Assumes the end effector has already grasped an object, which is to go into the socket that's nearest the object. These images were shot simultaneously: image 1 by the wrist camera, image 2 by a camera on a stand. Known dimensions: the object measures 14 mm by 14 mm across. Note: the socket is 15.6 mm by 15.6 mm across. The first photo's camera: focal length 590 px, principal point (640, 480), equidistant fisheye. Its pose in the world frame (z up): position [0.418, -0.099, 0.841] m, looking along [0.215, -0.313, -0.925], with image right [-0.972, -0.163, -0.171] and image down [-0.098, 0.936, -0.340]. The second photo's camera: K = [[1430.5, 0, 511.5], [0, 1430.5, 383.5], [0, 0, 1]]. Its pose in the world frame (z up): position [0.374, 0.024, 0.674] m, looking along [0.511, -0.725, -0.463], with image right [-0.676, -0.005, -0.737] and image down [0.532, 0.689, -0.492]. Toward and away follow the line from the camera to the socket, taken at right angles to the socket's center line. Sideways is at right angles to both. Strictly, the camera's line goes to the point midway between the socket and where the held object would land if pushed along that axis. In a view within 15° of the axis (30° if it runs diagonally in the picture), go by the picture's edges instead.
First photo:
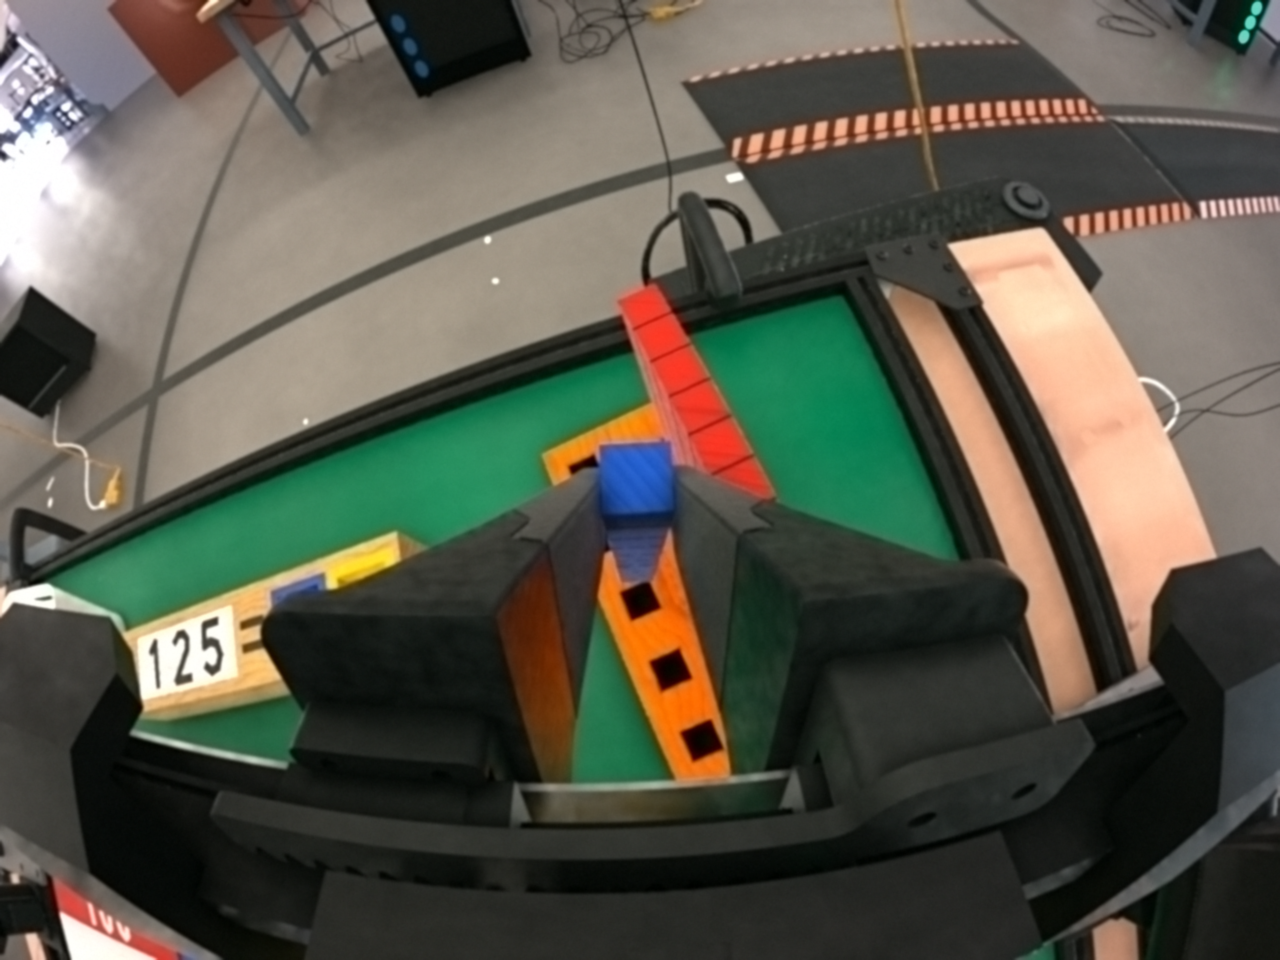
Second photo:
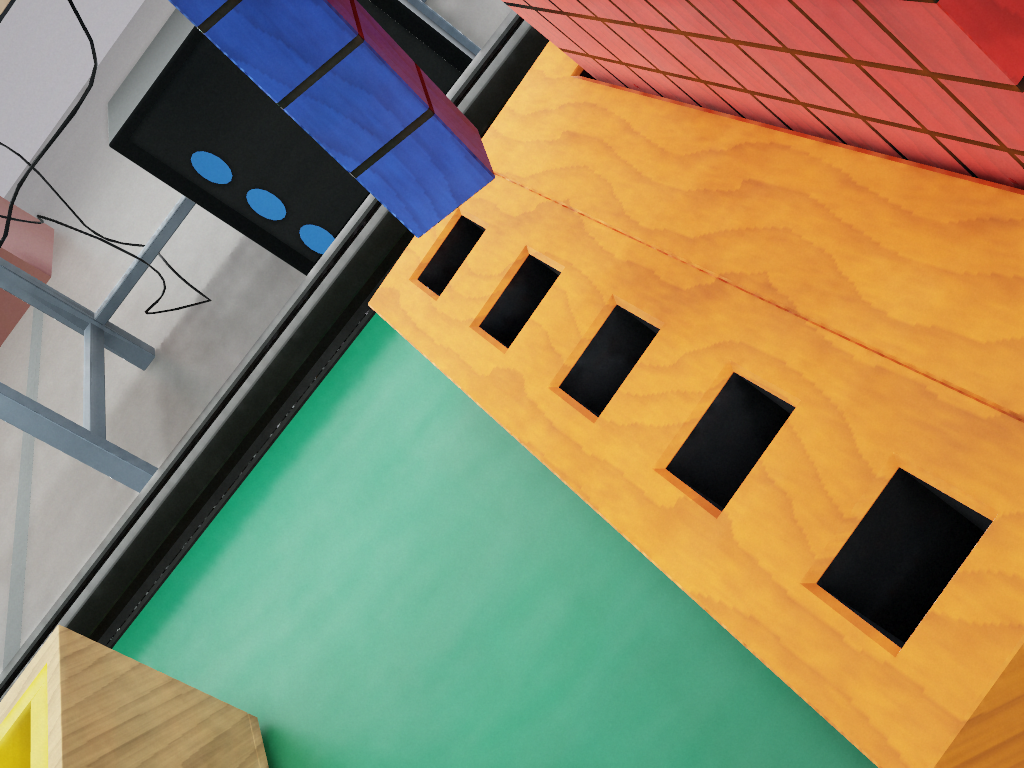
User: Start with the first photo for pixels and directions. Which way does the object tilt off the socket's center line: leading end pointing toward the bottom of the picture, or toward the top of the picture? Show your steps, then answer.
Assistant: Leading end at (636, 566)
50 mm back along its center line: (636, 548)
If it were straight, that would be at (610, 536)
The difference has a component of 12.4 px toward the bottom of the picture
At about 2.86 px/mm, that's 12.4 / 2.86 = 4.3 mm
Its back end leans asin(4.3 / 50) = 5° that way, so its leading end points toward the top of the picture
Answer: Up

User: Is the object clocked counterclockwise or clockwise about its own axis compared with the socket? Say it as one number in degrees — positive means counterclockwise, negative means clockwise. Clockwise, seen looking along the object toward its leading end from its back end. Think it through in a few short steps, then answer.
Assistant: Across its leading end, its midline runs from (619, 566) to (652, 565)
Matched to the socket, that would run from (620, 572) to (651, 559)
So it's rolled about 21° clockwise
Answer: -21

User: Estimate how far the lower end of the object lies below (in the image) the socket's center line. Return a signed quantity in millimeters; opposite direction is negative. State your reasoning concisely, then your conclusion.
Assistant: Leading end at (636, 566), socket at (640, 599)
Gap along the axis ≈ 32.8 mm
Pushed straight in, it lands at (648, 579)
Its miss has a component of 19.6 px toward the top of the picture
Scale that way ≈ 2.08 px/mm
Offset = 19.6 / 2.08 = 9.4 mm
Answer: -9.4

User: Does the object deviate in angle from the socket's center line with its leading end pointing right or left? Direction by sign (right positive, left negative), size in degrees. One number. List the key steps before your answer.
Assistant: Leading end at (636, 566)
50 mm back along its center line: (636, 548)
If it were straight, that would be at (610, 536)
The difference has a component of 25.7 px right
At about 2.9 px/mm, that's 25.7 / 2.9 = 8.9 mm
Its back end leans asin(8.9 / 50) = 10° that way, so its leading end points left
Answer: -10

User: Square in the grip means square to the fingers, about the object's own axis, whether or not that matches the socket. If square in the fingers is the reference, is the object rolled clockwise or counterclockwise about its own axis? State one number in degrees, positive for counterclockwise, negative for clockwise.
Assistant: 0
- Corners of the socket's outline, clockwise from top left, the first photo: (617, 591), (649, 577), (662, 608), (630, 622)
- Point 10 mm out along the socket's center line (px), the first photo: (636, 596)
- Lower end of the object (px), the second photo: (449, 183)
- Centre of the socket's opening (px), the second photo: (603, 356)
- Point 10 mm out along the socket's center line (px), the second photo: (554, 321)
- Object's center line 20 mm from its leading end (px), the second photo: (355, 89)
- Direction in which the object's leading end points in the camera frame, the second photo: [0.60, 0.54, 0.59]
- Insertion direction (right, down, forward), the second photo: [0.74, 0.49, 0.46]
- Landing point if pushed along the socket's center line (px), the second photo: (612, 303)
